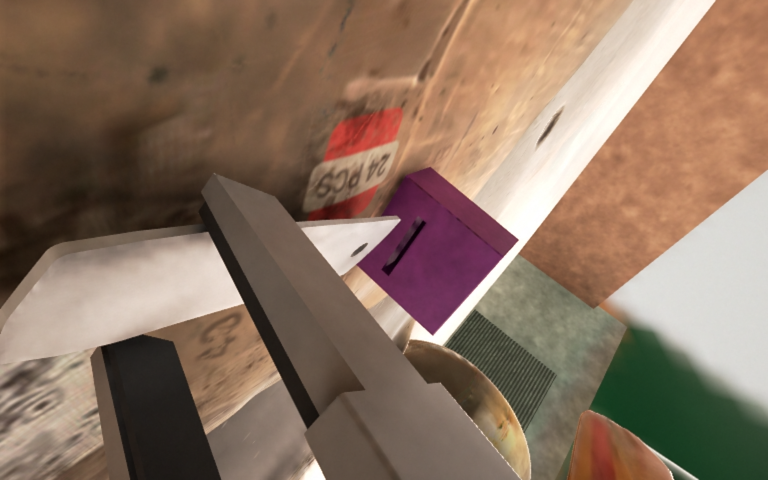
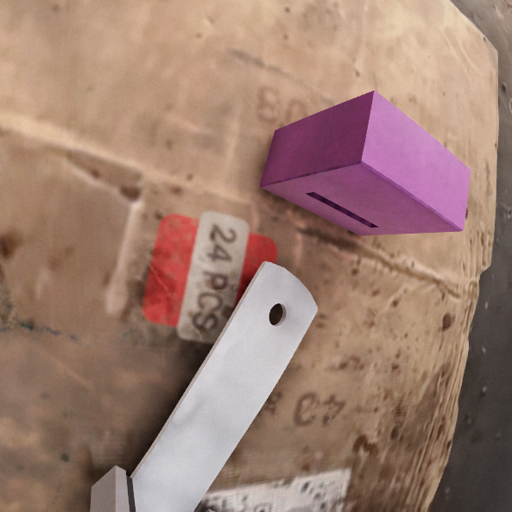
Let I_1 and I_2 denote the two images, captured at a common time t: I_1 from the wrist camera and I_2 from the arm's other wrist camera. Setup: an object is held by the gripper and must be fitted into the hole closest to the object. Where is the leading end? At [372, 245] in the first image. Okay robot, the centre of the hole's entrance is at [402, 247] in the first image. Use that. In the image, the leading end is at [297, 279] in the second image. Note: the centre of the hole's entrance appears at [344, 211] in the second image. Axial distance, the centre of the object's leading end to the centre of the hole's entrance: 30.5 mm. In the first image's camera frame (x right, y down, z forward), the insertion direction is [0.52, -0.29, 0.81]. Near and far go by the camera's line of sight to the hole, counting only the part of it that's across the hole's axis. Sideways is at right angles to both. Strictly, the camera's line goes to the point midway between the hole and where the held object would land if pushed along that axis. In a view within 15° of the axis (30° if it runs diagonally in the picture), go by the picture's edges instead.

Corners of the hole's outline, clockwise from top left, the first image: [418, 215], [426, 222], [388, 276], [381, 269]
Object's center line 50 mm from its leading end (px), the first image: [305, 258]
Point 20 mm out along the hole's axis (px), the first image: [380, 261]
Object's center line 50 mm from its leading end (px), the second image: [224, 401]
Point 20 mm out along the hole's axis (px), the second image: [332, 261]
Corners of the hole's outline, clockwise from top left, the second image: [305, 193], [313, 191], [379, 227], [370, 227]
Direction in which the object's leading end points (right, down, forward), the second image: [0.52, -0.81, 0.26]
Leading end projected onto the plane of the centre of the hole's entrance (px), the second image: [317, 200]
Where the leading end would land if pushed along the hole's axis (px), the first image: [409, 225]

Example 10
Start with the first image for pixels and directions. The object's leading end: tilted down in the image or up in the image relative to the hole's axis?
Down

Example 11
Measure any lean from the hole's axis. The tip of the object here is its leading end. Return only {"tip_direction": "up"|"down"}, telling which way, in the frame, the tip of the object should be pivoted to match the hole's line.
{"tip_direction": "up"}

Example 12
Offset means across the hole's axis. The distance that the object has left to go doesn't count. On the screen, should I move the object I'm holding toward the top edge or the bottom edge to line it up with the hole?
bottom

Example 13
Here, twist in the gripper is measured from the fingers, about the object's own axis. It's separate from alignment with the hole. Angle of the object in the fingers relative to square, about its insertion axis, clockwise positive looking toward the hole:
+7.1°

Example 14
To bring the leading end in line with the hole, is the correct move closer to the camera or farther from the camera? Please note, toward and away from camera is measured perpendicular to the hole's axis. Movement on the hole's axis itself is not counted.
Farther

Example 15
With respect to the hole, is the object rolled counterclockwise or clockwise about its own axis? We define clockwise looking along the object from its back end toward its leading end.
Clockwise

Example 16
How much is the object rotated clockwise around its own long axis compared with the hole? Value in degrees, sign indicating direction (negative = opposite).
8.1

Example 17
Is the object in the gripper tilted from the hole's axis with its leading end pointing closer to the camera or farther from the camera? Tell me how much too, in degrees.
Farther, 16.3 degrees

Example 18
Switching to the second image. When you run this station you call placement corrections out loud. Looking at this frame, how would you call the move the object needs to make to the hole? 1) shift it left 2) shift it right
2

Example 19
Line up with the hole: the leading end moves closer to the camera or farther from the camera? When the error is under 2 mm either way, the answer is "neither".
Farther

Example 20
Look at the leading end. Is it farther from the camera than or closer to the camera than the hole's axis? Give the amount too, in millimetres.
Closer, 4.2 mm
